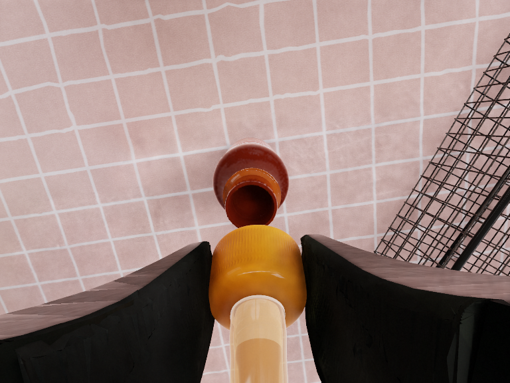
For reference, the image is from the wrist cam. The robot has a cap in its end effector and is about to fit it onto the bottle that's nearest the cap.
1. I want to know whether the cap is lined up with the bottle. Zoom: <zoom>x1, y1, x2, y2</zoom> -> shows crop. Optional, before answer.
<zoom>140, 103, 420, 383</zoom>
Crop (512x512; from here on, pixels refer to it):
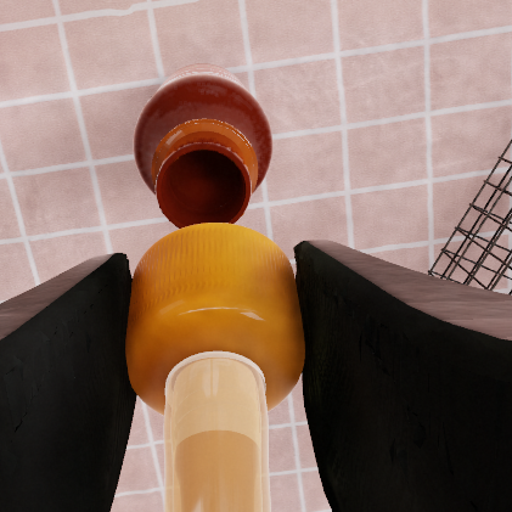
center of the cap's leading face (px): [213, 287]
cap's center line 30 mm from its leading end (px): [220, 436]
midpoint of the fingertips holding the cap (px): [214, 304]
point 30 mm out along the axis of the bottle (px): [203, 238]
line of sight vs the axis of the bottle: 18.0 degrees
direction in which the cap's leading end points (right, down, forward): [-0.03, -0.46, 0.89]
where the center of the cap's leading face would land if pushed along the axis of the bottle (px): [211, 228]
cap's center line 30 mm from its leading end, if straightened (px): [218, 400]
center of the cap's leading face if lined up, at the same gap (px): [203, 238]
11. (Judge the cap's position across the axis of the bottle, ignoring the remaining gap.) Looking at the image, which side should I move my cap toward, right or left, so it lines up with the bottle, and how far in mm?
Left, 1.7 mm
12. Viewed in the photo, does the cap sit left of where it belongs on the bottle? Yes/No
No
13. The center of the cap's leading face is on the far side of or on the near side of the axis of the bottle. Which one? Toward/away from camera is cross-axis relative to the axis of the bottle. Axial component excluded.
far side
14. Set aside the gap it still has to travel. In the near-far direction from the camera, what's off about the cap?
It's too far from the camera.
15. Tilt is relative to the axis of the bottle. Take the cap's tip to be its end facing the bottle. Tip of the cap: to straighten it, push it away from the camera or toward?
Away
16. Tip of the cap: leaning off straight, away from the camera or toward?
Toward
